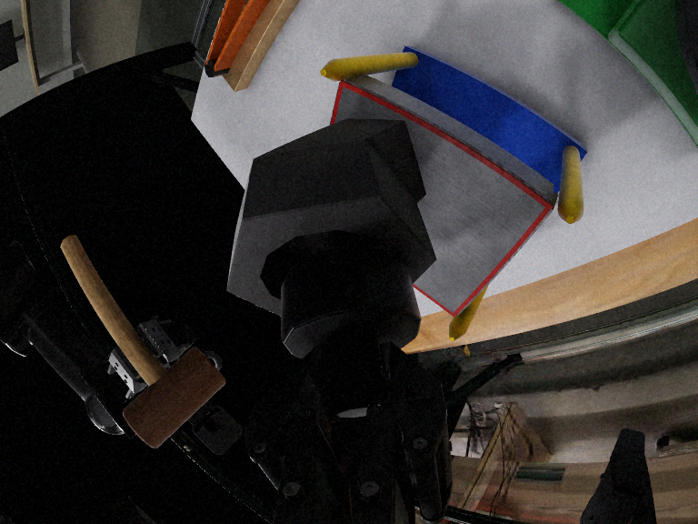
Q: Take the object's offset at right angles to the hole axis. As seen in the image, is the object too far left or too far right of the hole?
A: Too far right

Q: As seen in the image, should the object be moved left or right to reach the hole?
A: Left

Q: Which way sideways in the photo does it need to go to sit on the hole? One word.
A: left

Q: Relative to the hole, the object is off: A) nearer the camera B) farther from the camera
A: B
